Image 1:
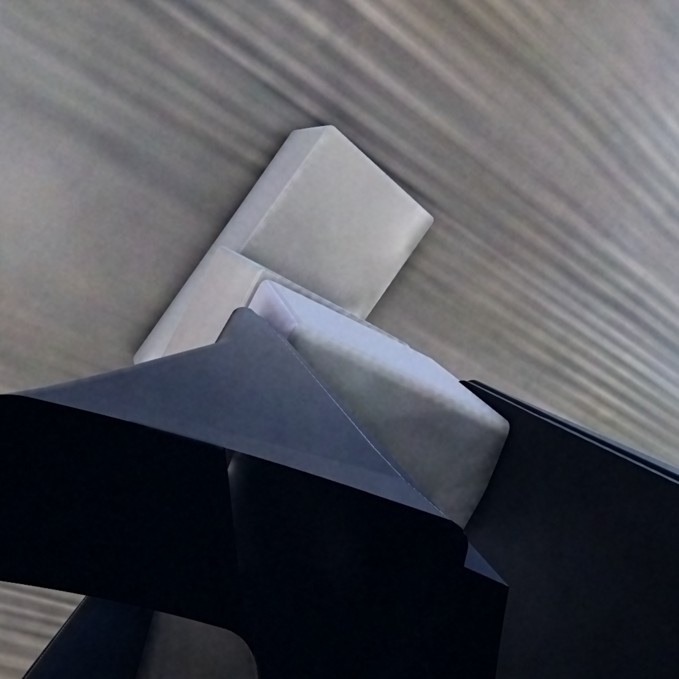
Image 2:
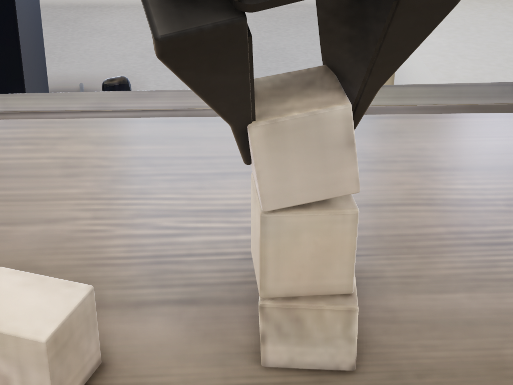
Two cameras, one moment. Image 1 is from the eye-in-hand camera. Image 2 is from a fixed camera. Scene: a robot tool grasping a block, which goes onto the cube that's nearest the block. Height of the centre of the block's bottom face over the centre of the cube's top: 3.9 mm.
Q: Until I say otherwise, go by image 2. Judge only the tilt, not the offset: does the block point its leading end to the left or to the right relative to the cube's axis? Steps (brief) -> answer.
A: Leading end at (303, 178)
20 mm back along its center line: (295, 119)
If it were straight, that would be at (306, 116)
The difference has a component of 10.4 px to the left
At about 3.45 px/mm, that's 10.4 / 3.45 = 3.0 mm
Its tail end leans asin(3.0 / 20) = 9° that way, so its leading end points to the right
=> Right
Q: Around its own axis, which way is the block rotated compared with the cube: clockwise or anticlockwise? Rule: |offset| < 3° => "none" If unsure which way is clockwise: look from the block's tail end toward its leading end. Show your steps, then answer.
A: Across its leading end, its midline runs from (256, 187) to (351, 168)
Matched to the cube, that would run from (255, 186) to (351, 169)
So it's rolled about 2° anticlockwise
=> none
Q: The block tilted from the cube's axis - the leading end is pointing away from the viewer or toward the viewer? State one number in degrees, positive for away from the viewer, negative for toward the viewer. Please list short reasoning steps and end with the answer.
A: Leading end at (303, 178)
20 mm back along its center line: (295, 119)
If it were straight, that would be at (306, 116)
The difference has a component of 2.3 px toward the viewer
At about 1.31 px/mm, that's 2.3 / 1.31 = 1.8 mm
Its tail end leans asin(1.8 / 20) = 5° that way, so its leading end points away from the viewer
=> 5
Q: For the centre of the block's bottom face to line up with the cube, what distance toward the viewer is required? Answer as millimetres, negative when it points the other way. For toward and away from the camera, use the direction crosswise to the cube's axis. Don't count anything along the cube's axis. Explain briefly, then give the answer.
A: Image 2: leading end at (303, 178), cube at (303, 188)
Image 1: leading end at (306, 407), cube at (300, 396)
Let g be the gap along the axis, d the offset away from image 2's camera, and s the offset to the right in image 2
s ≈ 0.0 mm
In image 2 it looks 3.2 mm out along the axis: 0.89 g + 0.45 d = 3.2
In image 1 it looks -0.5 mm across the axis (right is positive): 0.98 d + 0.18 s = -0.5
Solving: g = 3.9 mm, d = -0.5 mm
=> -0.5
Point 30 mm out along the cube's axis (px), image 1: (386, 484)
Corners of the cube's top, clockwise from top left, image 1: (263, 267), (418, 349), (332, 507), (167, 449)
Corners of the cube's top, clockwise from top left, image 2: (250, 169), (342, 166), (360, 210), (259, 213)
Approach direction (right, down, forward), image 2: [-0.01, 0.89, 0.46]
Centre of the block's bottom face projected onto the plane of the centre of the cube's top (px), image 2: (303, 189)
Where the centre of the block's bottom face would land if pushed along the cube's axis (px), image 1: (298, 399)
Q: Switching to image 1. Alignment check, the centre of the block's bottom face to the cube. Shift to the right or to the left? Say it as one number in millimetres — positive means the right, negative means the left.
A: 0.3
